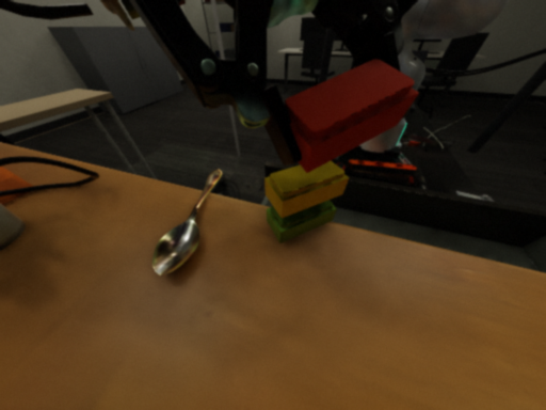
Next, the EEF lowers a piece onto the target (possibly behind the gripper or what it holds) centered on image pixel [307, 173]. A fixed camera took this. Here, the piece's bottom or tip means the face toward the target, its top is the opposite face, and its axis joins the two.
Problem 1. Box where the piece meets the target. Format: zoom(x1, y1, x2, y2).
zoom(230, 60, 450, 280)
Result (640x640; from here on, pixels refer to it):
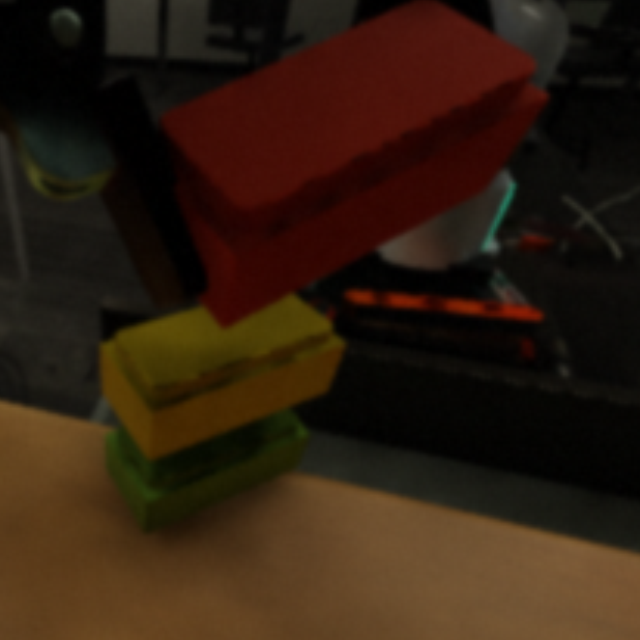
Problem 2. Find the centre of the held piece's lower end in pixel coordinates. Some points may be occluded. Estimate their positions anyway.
[308, 208]
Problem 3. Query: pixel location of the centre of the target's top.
[225, 329]
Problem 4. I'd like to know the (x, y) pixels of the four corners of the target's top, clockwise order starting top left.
[109, 332], [279, 282], [340, 327], [155, 390]
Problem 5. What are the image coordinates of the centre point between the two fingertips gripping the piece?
[333, 252]
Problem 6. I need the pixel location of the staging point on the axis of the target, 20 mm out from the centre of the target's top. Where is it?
[236, 263]
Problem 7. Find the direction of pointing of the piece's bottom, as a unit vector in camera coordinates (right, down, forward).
[0.08, 0.42, 0.91]
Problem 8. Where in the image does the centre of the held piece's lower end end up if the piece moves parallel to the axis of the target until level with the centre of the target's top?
[270, 356]
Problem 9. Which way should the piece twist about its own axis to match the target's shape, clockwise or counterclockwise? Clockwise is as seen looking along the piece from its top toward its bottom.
Clockwise
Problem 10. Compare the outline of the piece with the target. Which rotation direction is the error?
Counterclockwise
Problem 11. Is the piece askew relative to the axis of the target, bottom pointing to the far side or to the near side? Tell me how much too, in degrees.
19 deg to the far side
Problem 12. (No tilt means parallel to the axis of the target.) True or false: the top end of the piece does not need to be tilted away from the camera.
False
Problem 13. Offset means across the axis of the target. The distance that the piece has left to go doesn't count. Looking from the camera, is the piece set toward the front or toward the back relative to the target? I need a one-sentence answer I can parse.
It is set toward the front.
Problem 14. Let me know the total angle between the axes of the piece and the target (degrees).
19
